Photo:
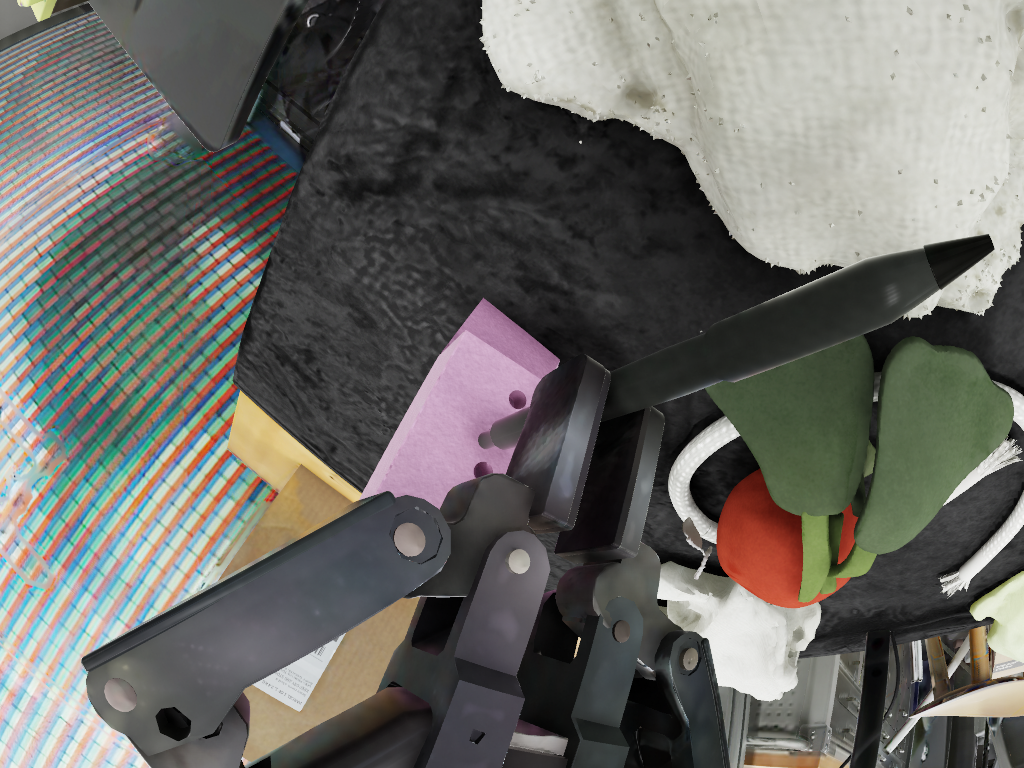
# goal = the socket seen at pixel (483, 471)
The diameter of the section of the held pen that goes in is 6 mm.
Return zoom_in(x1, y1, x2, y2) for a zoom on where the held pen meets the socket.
zoom_in(430, 380, 560, 510)
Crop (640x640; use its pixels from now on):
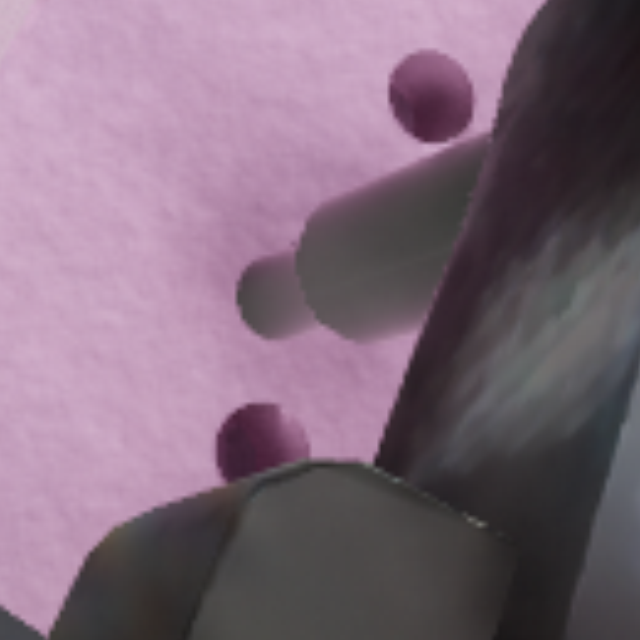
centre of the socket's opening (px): (263, 452)
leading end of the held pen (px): (276, 298)
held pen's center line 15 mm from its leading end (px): (381, 261)
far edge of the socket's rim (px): (308, 440)
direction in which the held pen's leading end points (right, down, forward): [-0.48, 0.26, 0.84]
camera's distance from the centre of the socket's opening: 16.2 cm
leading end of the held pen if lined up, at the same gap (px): (277, 450)
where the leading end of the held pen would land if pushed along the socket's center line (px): (261, 303)
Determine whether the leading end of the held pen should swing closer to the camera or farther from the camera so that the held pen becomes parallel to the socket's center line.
farther
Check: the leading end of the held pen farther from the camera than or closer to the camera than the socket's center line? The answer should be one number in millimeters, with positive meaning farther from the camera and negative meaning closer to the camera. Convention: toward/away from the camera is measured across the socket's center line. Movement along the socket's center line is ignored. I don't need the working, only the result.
2.7
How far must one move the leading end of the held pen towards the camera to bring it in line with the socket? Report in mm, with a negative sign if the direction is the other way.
2.7
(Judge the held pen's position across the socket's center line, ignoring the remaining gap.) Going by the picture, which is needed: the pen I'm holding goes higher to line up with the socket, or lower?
lower
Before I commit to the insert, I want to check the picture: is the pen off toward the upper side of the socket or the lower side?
It's off toward the upper side in the picture.
